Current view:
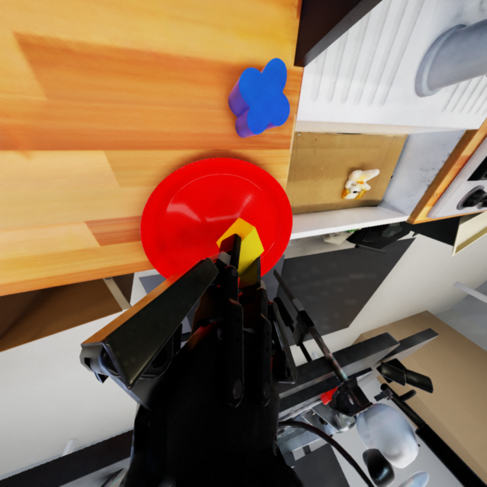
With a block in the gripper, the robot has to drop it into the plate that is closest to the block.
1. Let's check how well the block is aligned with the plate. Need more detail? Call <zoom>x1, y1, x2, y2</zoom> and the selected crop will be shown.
<zoom>60, 80, 320, 340</zoom>
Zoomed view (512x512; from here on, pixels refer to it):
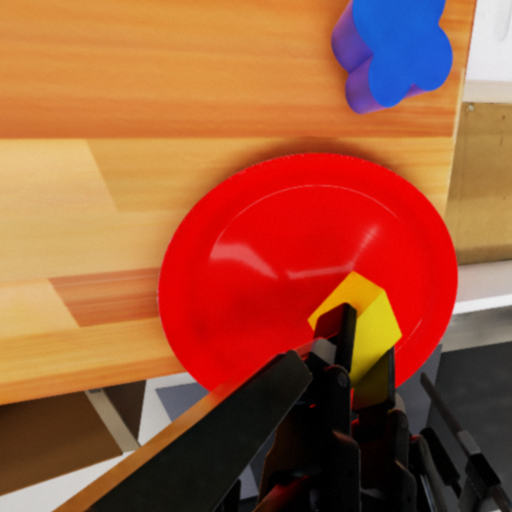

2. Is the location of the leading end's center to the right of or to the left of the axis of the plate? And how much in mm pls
7.7 mm right

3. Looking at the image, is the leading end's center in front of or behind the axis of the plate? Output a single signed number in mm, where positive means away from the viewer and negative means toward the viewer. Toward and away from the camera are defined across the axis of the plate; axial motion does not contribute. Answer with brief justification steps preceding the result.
Leading end at [339, 314], plate at [328, 319]
Gap along the axis ≈ 8.0 mm
Pushed straight in, it lands at [337, 307]
Its miss has a component of 8.5 px toward the viewer
Scale that way ≈ 1.34 px/mm
Offset = 8.5 / 1.34 = 6.3 mm
So: -6.3

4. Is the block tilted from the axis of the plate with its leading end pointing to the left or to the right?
Left

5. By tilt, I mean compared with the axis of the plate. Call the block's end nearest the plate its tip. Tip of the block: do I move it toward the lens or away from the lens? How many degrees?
Toward the lens, 6°

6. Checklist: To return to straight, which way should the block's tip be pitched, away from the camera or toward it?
The tip should be pitched 6° toward the camera.
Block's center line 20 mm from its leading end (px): [351, 327]
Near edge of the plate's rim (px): [267, 164]
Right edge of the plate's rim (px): [456, 272]
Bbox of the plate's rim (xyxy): [162, 156, 455, 417]
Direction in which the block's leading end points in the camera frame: [-0.39, -0.38, 0.84]
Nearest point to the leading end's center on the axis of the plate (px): [331, 326]
